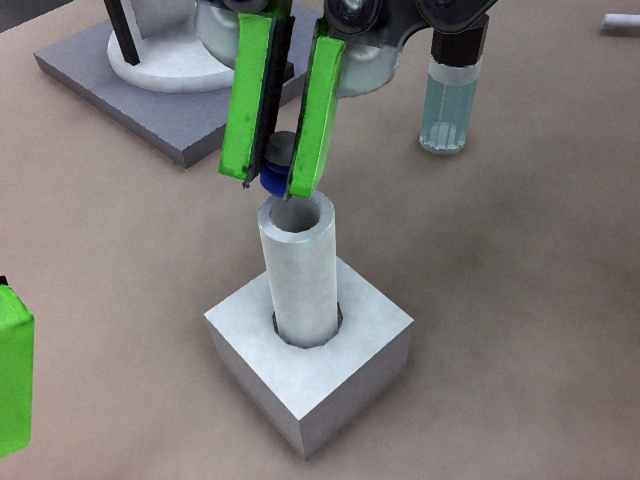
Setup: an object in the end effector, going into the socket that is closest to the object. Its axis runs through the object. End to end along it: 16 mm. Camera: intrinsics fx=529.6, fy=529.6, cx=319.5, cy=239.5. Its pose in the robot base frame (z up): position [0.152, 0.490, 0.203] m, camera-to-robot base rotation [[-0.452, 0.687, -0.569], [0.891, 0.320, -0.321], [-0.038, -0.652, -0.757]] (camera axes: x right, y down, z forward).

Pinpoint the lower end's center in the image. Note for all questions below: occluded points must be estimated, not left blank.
[281, 187]
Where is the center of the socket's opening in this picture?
[296, 212]
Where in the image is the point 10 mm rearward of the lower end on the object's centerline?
[284, 158]
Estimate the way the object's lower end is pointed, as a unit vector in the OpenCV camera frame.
[-0.14, 0.73, 0.67]
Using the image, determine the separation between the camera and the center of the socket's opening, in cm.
15.0 cm
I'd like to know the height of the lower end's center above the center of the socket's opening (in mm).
2.2
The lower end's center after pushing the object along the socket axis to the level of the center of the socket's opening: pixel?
[282, 192]
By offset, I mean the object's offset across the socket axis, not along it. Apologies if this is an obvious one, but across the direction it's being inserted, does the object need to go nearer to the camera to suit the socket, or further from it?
nearer
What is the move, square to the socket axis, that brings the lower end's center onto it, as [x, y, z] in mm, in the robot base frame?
[5.4, 7.6, 0.0]
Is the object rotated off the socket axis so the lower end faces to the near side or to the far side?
Near side
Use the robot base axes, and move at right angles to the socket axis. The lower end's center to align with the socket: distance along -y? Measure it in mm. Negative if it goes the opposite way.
-7.6
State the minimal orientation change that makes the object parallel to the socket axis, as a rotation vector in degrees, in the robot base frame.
[6, 11, 0]
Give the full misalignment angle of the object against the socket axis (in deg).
12.3
